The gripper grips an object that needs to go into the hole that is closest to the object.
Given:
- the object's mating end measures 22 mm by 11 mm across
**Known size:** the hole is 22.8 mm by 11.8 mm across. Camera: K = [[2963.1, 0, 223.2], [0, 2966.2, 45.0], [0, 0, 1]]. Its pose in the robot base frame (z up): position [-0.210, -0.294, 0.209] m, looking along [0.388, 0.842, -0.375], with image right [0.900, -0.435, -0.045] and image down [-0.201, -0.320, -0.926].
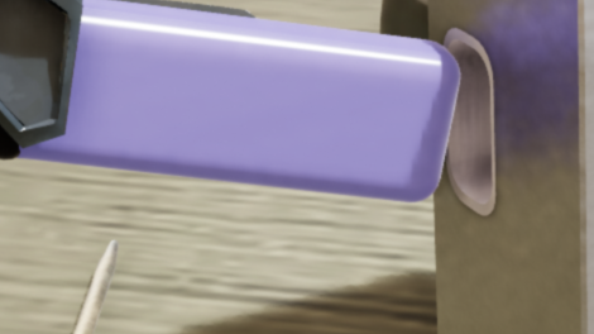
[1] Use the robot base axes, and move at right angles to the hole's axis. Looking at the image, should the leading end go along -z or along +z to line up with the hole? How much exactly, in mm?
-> -z, 0.7 mm

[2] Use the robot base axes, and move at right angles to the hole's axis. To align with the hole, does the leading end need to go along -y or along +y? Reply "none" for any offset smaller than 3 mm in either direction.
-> none

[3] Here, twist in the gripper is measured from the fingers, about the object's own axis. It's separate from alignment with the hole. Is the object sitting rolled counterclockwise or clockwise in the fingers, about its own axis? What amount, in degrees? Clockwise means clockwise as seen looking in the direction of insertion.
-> Clockwise, 7 deg

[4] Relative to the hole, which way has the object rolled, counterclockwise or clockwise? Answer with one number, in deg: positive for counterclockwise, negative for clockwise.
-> +2

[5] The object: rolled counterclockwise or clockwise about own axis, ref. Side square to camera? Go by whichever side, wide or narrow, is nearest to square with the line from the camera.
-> Clockwise

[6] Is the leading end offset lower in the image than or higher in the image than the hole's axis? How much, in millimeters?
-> Higher, 0.4 mm

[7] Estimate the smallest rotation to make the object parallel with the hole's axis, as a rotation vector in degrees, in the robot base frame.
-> [0, -14, 16]

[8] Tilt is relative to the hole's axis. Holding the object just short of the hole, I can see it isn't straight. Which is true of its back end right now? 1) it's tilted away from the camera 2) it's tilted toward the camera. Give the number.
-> 1

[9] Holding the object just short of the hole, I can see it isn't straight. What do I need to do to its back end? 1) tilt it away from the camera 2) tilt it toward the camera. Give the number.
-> 2

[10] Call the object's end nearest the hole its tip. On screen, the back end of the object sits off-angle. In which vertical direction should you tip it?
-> Down

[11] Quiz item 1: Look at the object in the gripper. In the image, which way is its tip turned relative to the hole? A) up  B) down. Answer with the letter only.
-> B

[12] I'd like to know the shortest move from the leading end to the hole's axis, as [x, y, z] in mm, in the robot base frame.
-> [0.0, 0.5, -0.7]

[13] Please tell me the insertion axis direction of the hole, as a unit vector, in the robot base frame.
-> [1.00, 0.00, 0.00]
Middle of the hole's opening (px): (469, 122)
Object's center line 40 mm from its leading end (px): (161, 90)
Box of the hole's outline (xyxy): [446, 39, 492, 204]
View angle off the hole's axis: 63 deg
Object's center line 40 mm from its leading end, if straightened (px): (181, 189)
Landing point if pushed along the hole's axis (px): (471, 118)
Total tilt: 21 deg
